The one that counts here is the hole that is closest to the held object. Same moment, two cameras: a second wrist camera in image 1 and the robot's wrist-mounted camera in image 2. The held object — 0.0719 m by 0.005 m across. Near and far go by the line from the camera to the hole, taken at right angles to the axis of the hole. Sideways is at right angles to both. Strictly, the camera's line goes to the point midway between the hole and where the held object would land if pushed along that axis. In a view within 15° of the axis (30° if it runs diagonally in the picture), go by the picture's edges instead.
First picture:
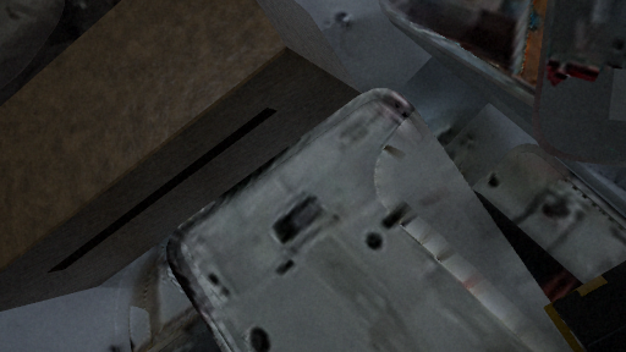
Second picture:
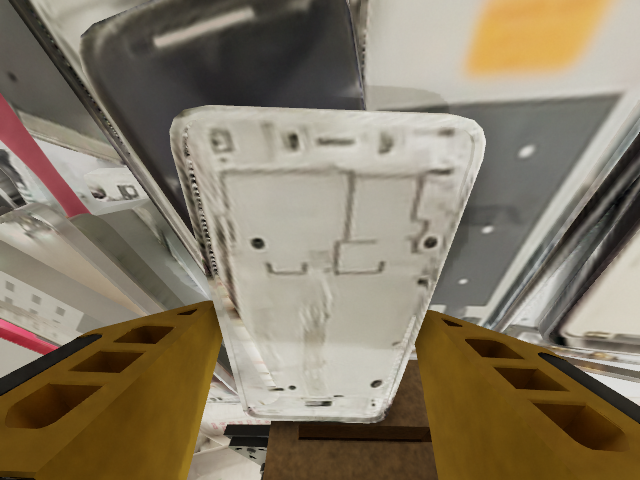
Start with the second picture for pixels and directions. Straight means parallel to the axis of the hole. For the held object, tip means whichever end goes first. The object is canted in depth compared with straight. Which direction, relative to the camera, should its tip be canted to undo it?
Away from the camera
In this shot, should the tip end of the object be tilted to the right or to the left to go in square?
It should be tilted to the left.
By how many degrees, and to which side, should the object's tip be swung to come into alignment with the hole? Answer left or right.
2 degrees, left
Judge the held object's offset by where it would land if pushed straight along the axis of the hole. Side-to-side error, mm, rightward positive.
-27.4 mm
